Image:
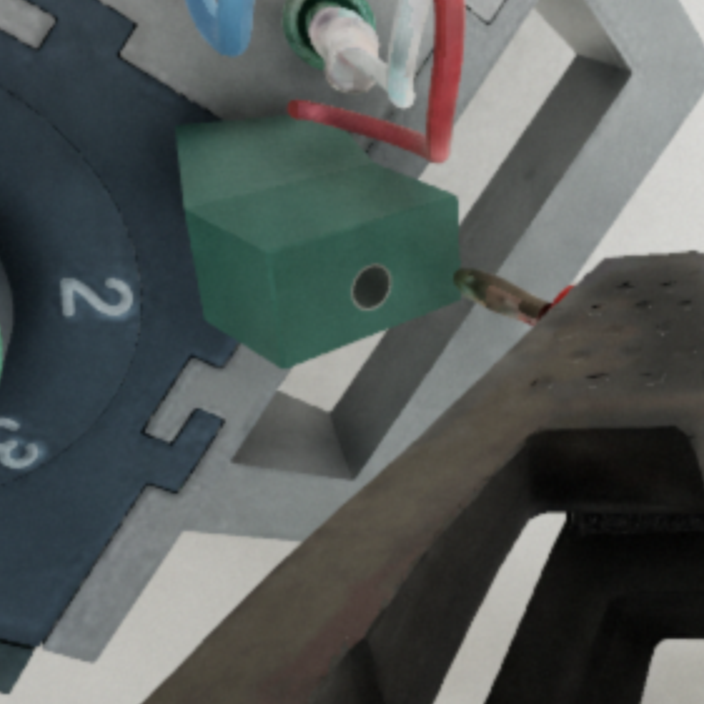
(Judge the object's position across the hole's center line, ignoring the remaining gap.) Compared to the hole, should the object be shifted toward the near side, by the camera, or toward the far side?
Toward the near side, 9.8 mm.
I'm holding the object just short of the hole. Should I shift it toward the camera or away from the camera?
I should shift it toward the camera.
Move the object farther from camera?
No
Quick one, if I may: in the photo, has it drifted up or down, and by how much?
Up, 5.6 mm
